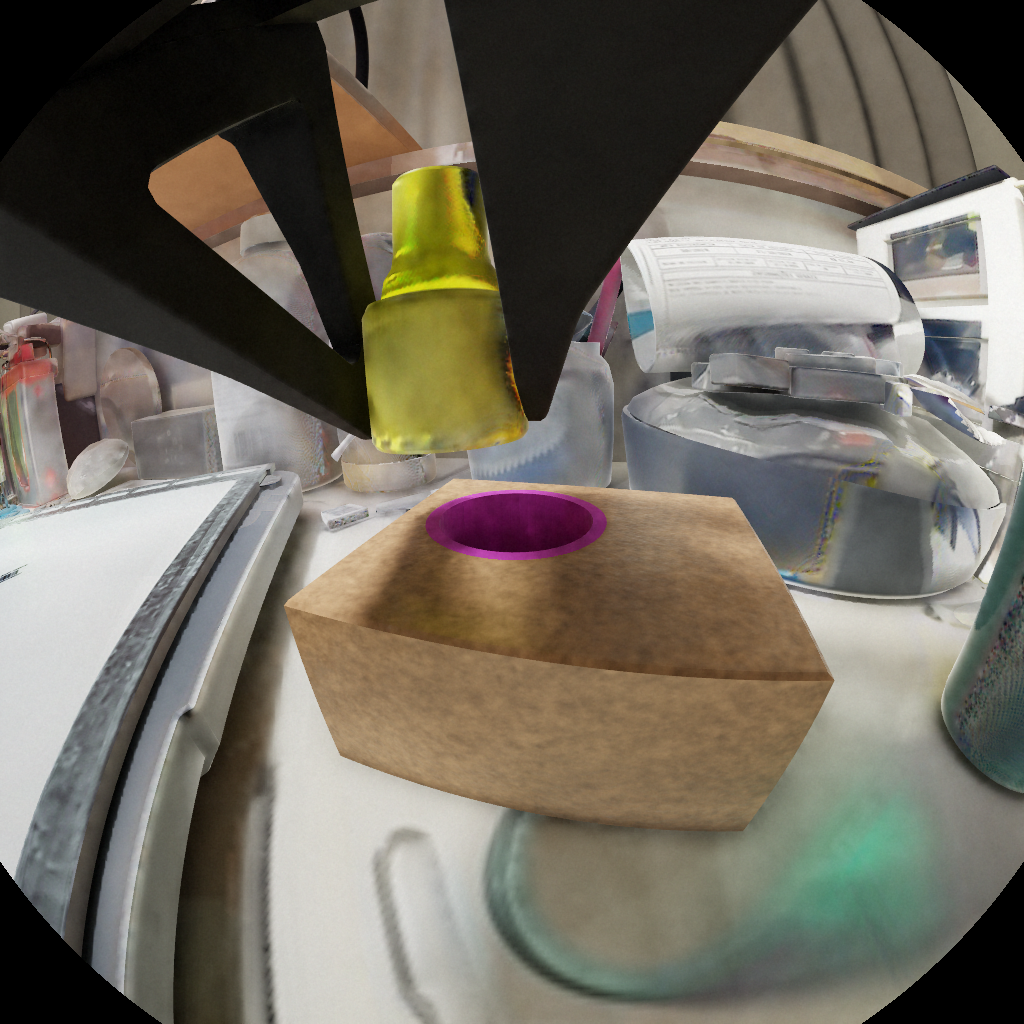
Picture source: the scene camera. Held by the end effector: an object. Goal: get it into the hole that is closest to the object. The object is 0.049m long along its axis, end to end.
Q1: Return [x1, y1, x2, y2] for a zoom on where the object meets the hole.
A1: [140, 120, 750, 730]
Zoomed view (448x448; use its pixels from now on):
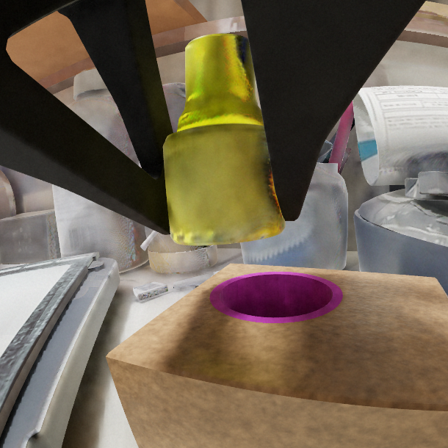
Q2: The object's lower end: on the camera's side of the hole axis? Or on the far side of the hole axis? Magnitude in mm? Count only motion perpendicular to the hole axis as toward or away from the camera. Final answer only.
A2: Far side, 1.3 mm
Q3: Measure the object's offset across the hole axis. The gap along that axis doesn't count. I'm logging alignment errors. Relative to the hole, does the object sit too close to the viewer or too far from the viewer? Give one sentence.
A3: It sits too far from the viewer.
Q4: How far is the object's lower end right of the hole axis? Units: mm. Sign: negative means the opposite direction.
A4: -11.3
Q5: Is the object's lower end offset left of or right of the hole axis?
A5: Left
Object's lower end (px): [228, 234]
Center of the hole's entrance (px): [275, 292]
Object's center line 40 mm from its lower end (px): [219, 74]
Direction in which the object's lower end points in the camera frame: [0.04, 0.94, 0.34]
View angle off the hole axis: 69°
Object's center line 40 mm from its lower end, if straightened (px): [222, 73]
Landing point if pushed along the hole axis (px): [231, 292]
